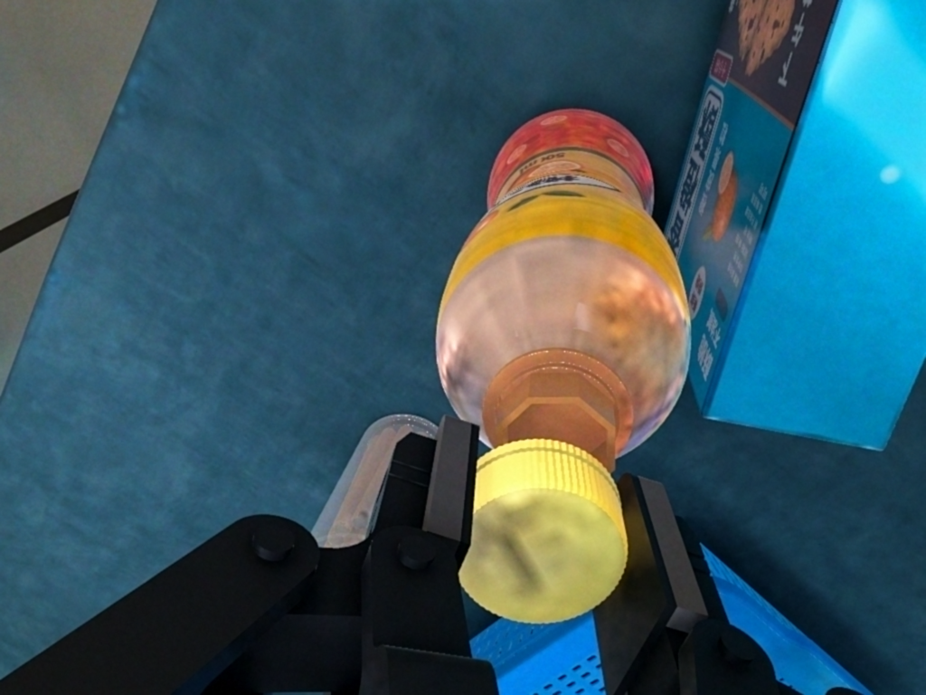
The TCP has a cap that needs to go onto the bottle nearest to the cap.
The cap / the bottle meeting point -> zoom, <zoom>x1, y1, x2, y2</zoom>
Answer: <zoom>430, 370, 750, 690</zoom>
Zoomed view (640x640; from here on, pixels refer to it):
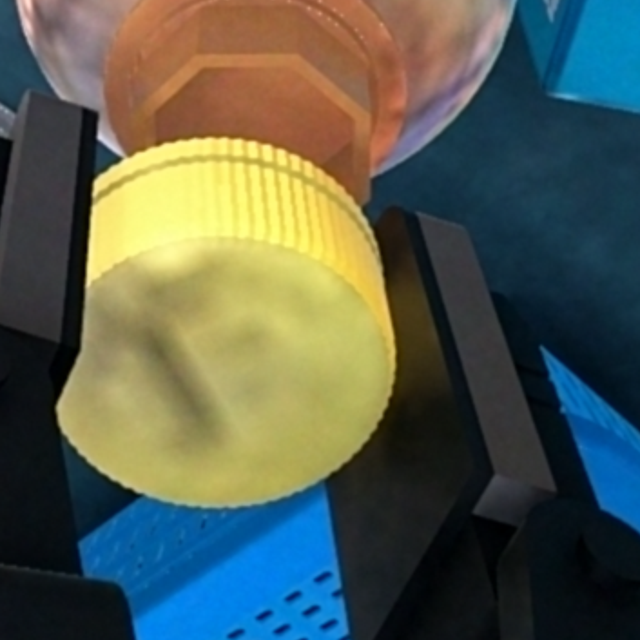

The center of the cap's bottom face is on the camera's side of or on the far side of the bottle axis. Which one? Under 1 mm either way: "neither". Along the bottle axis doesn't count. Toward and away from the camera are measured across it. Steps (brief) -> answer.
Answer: Leading end at (211, 279), bottle at (250, 158)
Gap along the axis ≈ 15.1 mm
Pushed straight on, it lands at (217, 186)
Its miss has a component of 29.6 px away from the camera
Scale that way ≈ 8.48 px/mm
Offset = 29.6 / 8.48 = 3.5 mm
Answer: Far side

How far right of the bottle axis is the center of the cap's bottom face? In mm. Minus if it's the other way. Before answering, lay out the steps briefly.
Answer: Leading end at (211, 279), bottle at (250, 158)
Gap along the axis ≈ 15.1 mm
Pushed straight on, it lands at (217, 186)
Its miss has a component of 31.7 px left
Scale that way ≈ 10.15 px/mm
Offset = 31.7 / 10.15 = 3.1 mm
Answer: -3.1

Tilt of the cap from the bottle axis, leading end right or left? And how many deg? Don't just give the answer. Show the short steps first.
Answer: Leading end at (211, 279)
10 mm back along its center line: (217, 350)
If it were straight, that would be at (207, 352)
The difference has a component of 10.0 px right
At about 11.76 px/mm, that's 10.0 / 11.76 = 0.9 mm
Its tail end leans asin(0.9 / 10) = 5° that way, so its leading end points left
Answer: 5 deg left
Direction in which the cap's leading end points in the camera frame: [0.03, -0.41, 0.91]
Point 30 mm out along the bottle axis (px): (245, 360)
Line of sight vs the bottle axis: 33 deg
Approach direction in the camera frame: [0.12, -0.43, 0.89]
